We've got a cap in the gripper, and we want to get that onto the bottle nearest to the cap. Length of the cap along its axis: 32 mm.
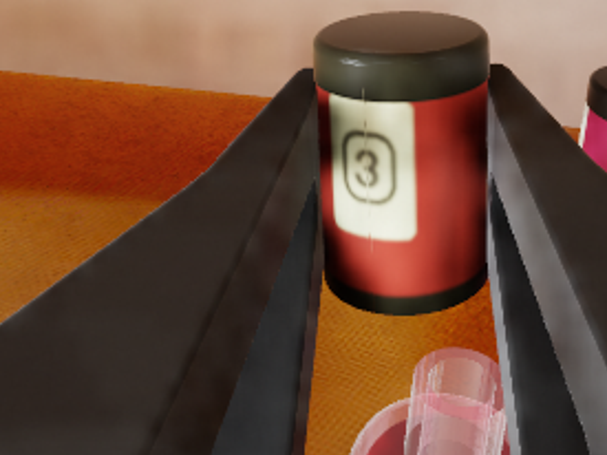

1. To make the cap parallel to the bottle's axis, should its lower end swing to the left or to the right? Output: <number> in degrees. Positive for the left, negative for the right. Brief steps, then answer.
Lower end at [407, 267]
30 mm back along its center line: [401, 44]
If it were straight, that would be at [434, 51]
The difference has a component of 34.6 px to the left
At about 8.06 px/mm, that's 34.6 / 8.06 = 4.3 mm
Its tail end leans asin(4.3 / 30) = 8° that way, so its lower end points to the right
Final answer: +8
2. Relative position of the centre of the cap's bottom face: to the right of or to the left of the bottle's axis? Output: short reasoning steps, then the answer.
Lower end at [407, 267], bottle at [462, 381]
Gap along the axis ≈ 15.3 mm
Pushed straight on, it lands at [394, 367]
Its miss has a component of 68.9 px to the left
Scale that way ≈ 7.5 px/mm
Offset = 68.9 / 7.5 = 9.2 mm
Final answer: Left
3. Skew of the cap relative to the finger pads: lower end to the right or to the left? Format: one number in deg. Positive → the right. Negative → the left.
0
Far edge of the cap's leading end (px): [416, 226]
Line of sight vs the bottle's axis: 50°
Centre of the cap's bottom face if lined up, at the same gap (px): [476, 280]
